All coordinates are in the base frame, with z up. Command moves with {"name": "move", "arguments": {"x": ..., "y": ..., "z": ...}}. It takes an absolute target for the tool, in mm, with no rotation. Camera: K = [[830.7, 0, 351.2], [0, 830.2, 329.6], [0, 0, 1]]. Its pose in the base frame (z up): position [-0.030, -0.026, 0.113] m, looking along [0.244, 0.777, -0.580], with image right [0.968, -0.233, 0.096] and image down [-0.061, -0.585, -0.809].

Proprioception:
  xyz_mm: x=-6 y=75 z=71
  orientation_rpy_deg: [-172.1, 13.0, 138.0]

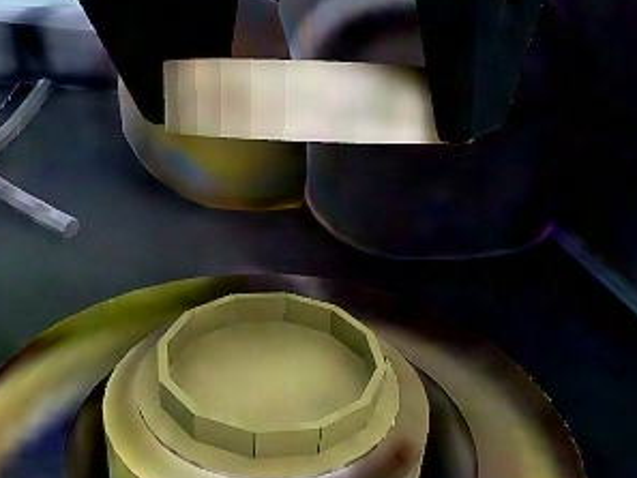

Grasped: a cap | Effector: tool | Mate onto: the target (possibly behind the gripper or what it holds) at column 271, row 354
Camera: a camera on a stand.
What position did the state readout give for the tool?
x=-6 y=75 z=71

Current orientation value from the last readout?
[-172.1, 13.0, 138.0]

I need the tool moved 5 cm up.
{"name": "move", "arguments": {"x": -6, "y": 75, "z": 121}}
